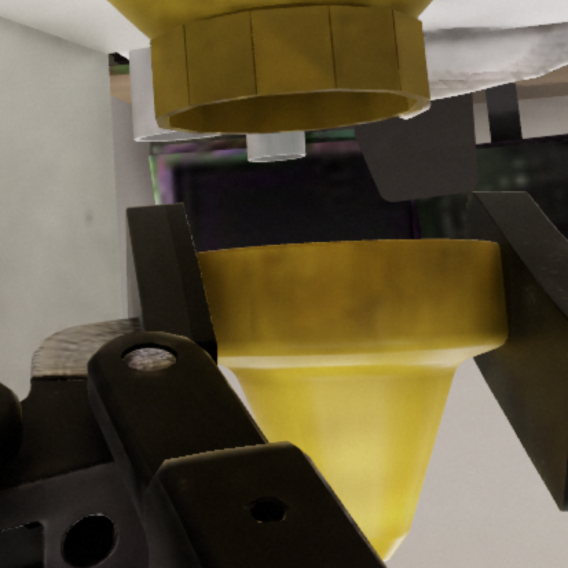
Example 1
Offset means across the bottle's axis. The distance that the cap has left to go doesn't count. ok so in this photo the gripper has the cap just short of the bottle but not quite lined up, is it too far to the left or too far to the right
too far to the right
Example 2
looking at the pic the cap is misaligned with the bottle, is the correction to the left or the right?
to the left
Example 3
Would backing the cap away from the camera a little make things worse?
Yes
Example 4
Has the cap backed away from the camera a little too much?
Yes
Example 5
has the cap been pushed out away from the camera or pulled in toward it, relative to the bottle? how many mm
pushed out away from the camera, 7.8 mm
